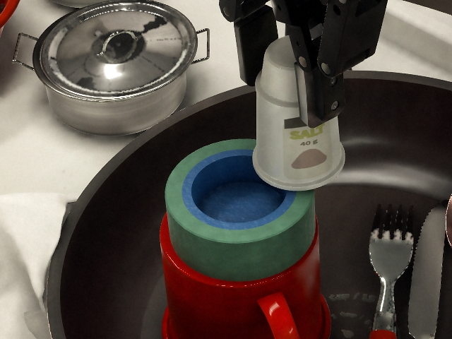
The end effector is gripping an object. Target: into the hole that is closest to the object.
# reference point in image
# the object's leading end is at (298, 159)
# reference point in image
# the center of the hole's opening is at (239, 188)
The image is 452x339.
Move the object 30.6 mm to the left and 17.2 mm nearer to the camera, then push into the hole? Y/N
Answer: Yes. It's already straight, so go ahead.
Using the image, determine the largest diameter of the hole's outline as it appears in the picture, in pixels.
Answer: 96 px
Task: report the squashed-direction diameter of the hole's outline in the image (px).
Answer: 67 px
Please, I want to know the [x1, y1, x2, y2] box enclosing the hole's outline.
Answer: [191, 155, 287, 222]
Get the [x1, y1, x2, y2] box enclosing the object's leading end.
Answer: [252, 128, 344, 191]
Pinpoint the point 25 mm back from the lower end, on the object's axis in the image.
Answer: (297, 122)
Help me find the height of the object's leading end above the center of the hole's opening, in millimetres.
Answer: 1.2 mm
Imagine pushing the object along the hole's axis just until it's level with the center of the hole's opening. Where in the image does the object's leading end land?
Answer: (298, 161)
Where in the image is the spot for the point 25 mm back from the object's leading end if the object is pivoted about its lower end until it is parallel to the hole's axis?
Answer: (297, 122)
